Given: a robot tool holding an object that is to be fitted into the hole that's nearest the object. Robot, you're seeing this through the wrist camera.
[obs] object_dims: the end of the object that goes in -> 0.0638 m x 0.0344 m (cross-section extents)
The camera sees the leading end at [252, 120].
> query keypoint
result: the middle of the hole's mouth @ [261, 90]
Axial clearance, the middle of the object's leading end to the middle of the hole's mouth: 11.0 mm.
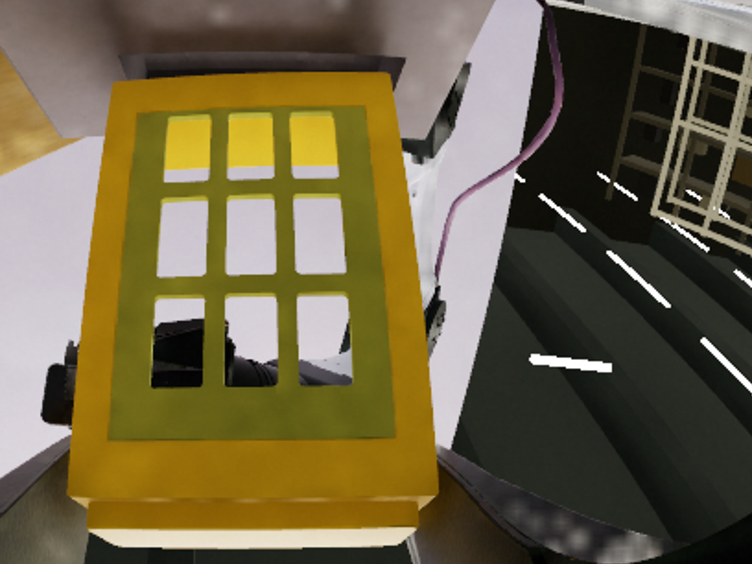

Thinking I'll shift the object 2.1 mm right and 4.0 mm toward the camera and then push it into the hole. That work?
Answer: Not yet. That move goes the wrong way. Swing the object's rear end 15° away from the camera, pivoting on its leading end. Move the object 2.1 mm right and 4.0 mm away from the camera. Then slide it straight in.

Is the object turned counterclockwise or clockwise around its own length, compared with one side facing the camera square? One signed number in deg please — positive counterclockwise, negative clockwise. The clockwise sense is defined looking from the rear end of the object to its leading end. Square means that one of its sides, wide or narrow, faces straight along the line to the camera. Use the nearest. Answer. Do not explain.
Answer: 3

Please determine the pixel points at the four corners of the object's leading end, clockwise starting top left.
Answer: [110, 81], [389, 71], [376, 161], [137, 168]

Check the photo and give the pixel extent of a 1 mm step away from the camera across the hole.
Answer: 1.8

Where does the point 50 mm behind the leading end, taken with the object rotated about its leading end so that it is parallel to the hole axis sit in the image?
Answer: [249, 319]

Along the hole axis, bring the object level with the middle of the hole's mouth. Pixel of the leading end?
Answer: [253, 82]
